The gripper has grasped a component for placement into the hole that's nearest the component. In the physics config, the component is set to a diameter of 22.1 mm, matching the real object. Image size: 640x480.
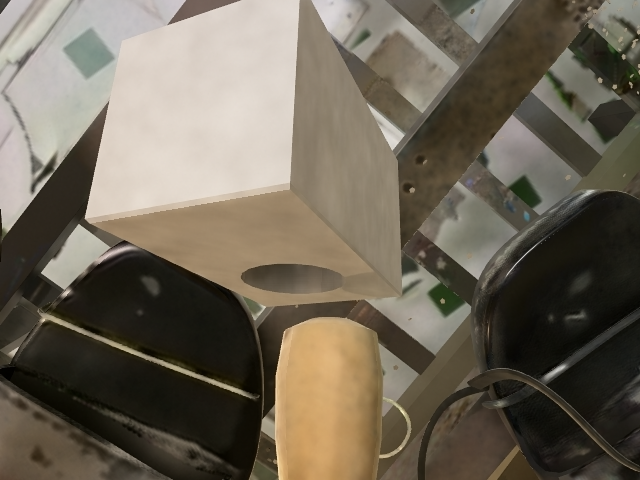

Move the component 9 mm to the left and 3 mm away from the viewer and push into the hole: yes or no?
Yes. It's already straight, so go ahead.
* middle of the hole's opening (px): (293, 280)
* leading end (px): (330, 321)
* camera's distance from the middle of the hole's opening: 11.6 cm
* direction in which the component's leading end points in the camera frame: [0.03, -0.93, 0.36]
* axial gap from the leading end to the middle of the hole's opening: 10 mm
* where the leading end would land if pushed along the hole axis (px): (331, 277)
